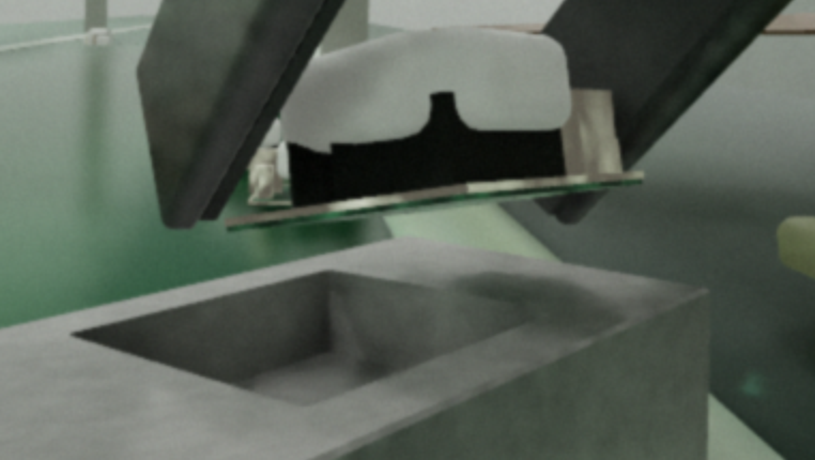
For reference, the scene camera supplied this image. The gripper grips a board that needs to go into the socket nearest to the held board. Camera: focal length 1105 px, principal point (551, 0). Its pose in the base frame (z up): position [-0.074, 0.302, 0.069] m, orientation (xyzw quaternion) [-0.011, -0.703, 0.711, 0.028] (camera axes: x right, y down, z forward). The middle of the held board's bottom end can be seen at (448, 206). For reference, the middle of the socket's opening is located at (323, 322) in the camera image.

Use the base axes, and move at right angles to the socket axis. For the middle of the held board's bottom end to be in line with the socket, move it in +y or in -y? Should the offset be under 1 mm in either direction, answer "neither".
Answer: +y
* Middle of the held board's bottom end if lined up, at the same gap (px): (326, 214)
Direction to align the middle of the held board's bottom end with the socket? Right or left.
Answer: Left
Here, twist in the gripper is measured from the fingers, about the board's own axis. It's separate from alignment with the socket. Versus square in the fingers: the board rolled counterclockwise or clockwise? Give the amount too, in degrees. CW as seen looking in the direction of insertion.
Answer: 19 degrees counterclockwise
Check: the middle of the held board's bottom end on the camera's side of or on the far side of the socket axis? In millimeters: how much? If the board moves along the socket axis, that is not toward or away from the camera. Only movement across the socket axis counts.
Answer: 5 mm to the far side
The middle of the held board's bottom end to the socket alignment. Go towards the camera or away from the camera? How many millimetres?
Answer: 5 mm towards
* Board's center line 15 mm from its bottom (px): (437, 92)
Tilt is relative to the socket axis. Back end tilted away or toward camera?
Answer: away
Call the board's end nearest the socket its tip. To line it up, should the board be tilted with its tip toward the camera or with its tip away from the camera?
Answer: Tilt it 11° with its tip away from the camera.
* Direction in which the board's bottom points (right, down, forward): [0.12, 0.98, -0.19]
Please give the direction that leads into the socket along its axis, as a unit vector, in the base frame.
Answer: [0.00, 0.00, -1.00]
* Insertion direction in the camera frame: [-0.02, 1.00, -0.01]
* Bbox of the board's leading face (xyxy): [221, 182, 652, 233]
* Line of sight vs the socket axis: 74 degrees
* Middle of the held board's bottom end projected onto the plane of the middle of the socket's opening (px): (446, 309)
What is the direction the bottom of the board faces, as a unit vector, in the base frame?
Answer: [-0.13, 0.18, -0.97]
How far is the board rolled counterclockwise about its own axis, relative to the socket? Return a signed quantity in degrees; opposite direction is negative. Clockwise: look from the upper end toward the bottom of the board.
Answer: 1
